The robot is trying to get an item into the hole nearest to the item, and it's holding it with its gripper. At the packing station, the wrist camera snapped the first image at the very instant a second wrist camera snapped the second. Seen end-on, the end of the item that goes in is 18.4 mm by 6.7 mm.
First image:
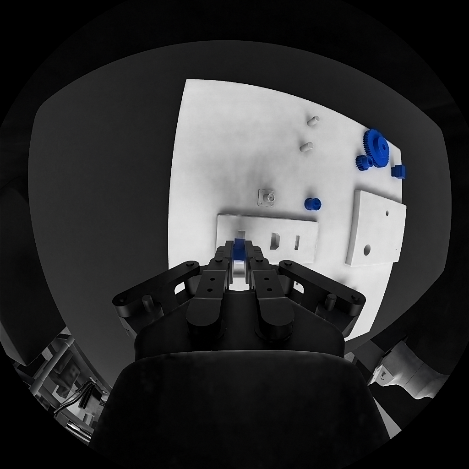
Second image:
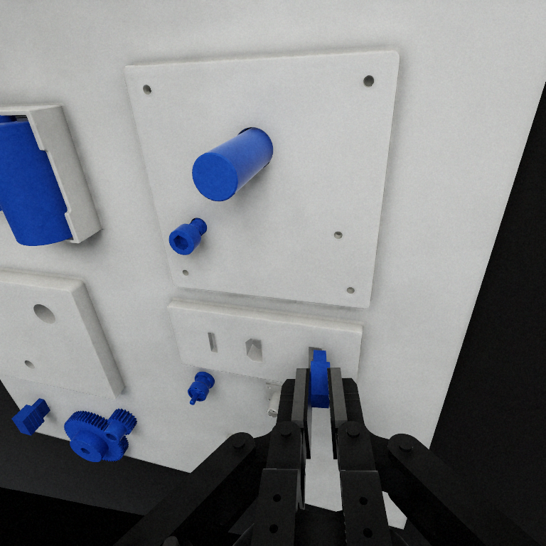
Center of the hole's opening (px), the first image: x=241, y=240
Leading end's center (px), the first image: x=238, y=247
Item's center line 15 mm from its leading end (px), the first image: x=238, y=251
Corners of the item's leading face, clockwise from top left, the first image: x=236, y=237, x=243, y=238, x=241, y=256, x=234, y=256
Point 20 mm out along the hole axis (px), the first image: x=245, y=244
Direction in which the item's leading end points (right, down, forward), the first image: [0.02, -0.16, 0.99]
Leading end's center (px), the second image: x=318, y=362
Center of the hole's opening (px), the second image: x=314, y=360
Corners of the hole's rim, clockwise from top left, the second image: x=308, y=346, x=321, y=348, x=321, y=373, x=308, y=370
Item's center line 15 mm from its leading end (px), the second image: x=319, y=384
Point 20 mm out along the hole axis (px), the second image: x=308, y=386
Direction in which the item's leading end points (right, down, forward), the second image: [0.09, -0.52, 0.85]
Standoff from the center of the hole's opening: 7.2 mm
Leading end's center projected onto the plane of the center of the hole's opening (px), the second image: x=320, y=353
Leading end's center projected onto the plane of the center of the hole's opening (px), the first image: x=237, y=245
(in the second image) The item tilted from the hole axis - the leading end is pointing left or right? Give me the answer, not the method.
Left
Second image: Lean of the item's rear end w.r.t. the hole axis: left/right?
Right
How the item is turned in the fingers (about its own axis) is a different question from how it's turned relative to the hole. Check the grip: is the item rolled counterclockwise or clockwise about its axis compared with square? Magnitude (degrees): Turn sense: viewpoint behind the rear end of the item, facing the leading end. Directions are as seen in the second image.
7 degrees clockwise
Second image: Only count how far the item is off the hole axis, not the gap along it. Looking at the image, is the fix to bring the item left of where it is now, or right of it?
The fix is to bring it left.
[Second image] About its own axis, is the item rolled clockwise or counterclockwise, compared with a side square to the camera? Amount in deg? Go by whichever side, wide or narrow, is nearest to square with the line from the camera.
5 degrees clockwise
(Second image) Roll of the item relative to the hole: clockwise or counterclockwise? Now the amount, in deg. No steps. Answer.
2 degrees clockwise
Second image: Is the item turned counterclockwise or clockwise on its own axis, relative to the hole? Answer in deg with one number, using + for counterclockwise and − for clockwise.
-2
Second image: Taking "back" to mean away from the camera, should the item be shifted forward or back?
back
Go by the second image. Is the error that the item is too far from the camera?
No
